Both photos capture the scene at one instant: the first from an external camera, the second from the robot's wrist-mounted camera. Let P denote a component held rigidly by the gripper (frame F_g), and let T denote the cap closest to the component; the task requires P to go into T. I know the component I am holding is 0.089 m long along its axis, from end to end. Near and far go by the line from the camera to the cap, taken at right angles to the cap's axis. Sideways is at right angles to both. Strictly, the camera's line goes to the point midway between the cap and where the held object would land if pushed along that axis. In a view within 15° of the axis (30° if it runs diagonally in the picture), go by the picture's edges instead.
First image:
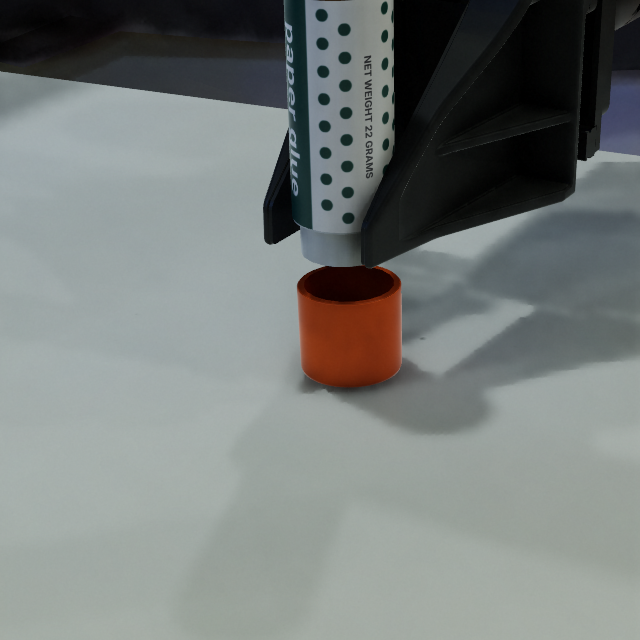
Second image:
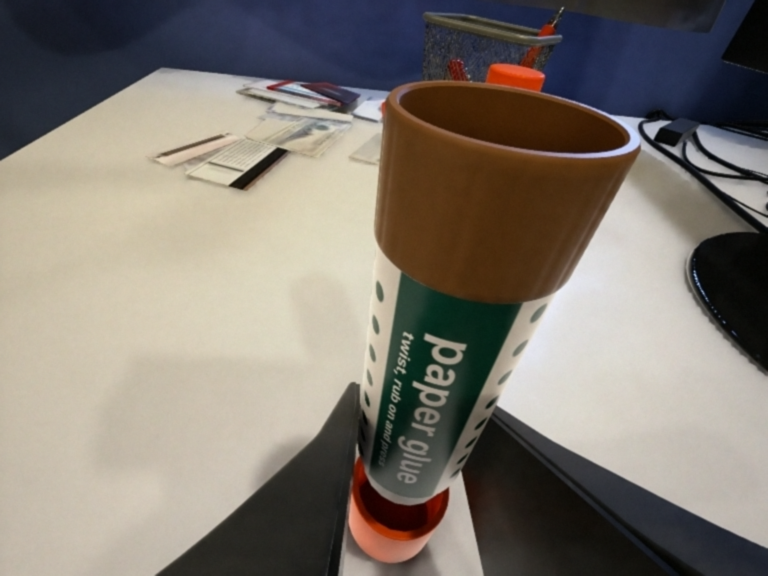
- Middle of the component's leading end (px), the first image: [344, 249]
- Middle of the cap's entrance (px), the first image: [348, 283]
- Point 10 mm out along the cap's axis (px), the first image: [347, 249]
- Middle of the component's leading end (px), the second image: [405, 458]
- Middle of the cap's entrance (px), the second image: [400, 481]
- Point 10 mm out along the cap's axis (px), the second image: [406, 467]
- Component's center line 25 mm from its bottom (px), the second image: [420, 409]
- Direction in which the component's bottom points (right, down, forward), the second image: [-0.10, 0.75, 0.65]
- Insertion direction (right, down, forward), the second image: [-0.11, 0.75, 0.66]
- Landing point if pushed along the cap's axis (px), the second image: [400, 474]
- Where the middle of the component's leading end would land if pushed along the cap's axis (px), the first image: [345, 286]

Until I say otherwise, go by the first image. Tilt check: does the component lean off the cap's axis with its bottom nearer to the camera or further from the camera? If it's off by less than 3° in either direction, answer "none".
none

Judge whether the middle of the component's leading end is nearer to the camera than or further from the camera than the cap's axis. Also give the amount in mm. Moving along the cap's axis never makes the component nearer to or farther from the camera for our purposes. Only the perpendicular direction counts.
1.9 mm nearer
